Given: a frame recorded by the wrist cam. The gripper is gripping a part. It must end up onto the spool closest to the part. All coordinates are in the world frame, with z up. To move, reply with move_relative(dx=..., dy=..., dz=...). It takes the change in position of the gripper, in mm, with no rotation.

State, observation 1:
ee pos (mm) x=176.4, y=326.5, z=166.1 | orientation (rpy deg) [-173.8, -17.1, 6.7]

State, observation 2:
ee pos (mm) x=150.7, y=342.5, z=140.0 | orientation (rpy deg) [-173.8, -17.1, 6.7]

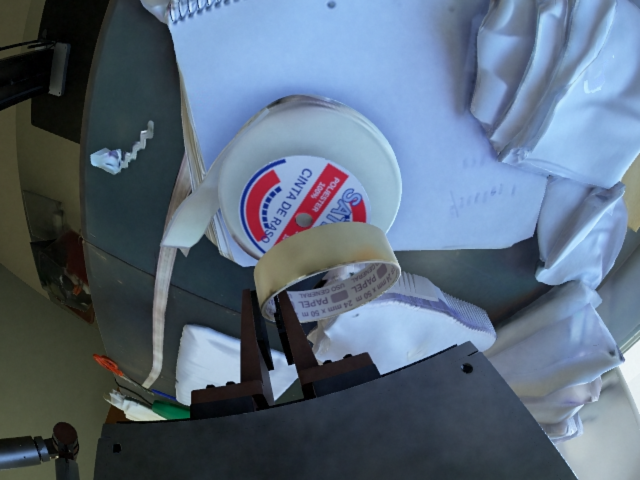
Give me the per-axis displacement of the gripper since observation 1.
x=-25.7, y=16.0, z=-26.1
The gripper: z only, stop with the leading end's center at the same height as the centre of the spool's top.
move_relative(dx=0.0, dy=0.0, dz=-18.0)
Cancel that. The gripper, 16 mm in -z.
move_relative(dx=0.0, dy=0.0, dz=-16.0)
